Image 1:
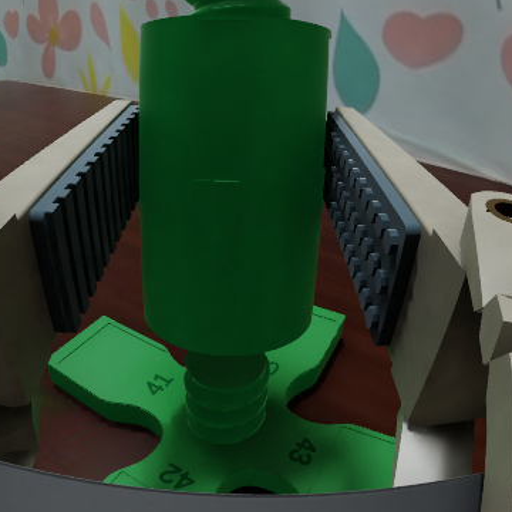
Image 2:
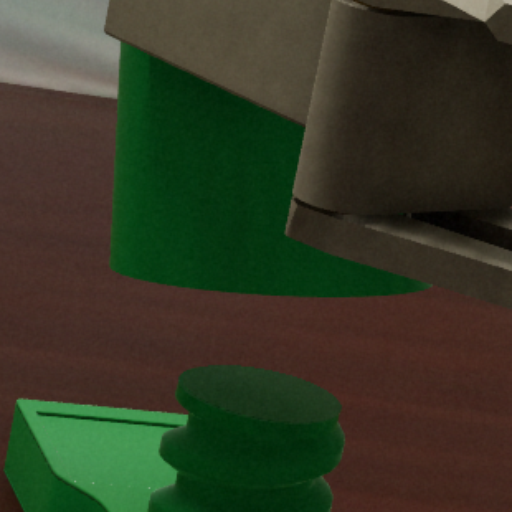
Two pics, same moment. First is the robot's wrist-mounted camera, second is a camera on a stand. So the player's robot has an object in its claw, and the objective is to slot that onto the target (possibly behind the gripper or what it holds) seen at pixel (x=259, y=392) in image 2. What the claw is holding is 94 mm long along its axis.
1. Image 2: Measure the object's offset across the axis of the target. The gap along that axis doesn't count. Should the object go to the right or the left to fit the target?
It should go to the right.
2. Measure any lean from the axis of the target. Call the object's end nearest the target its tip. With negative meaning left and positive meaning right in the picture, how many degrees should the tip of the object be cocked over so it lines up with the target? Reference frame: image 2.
-8.0°
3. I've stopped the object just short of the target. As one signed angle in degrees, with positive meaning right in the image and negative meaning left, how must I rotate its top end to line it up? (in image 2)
8.0°
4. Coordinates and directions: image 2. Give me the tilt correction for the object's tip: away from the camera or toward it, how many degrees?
Away from the camera, 8.3°
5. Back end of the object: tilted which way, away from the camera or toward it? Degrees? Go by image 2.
Away from the camera, 8.3°
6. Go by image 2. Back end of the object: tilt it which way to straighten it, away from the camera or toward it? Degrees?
Toward the camera, 8.3°
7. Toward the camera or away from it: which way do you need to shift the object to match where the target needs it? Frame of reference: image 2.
Toward
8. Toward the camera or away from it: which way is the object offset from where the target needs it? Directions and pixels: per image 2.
Away
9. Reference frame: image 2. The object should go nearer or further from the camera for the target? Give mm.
Nearer, 2.1 mm.
